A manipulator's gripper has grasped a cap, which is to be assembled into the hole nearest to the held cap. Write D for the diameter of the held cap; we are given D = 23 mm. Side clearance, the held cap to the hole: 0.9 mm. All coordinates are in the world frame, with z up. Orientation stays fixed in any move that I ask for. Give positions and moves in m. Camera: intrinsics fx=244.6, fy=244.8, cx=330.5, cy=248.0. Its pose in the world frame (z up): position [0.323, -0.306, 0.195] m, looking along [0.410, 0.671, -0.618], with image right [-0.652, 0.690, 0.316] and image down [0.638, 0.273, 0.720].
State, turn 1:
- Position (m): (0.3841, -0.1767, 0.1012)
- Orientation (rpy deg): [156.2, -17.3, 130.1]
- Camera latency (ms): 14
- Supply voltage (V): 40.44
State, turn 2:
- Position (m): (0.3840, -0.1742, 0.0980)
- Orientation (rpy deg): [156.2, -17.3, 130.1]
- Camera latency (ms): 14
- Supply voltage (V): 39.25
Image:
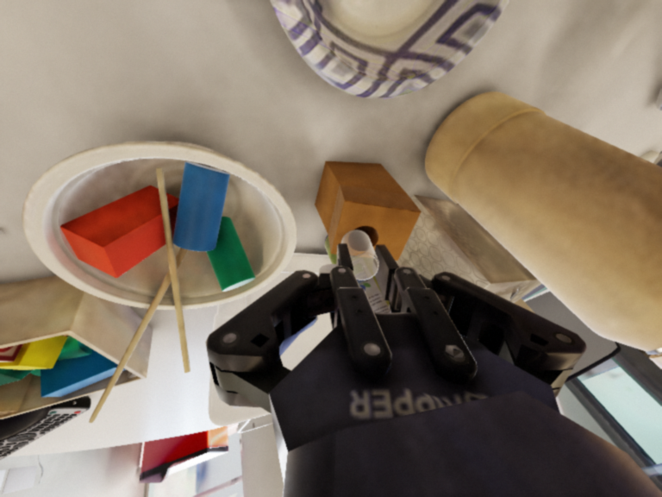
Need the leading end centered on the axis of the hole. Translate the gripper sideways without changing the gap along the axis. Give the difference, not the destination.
(-0.0049, 0.0049, 0.0016)

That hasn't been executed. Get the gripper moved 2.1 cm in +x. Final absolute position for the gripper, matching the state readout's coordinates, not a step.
(0.4050, -0.1742, 0.0980)

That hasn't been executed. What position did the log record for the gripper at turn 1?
(0.3841, -0.1767, 0.1012)
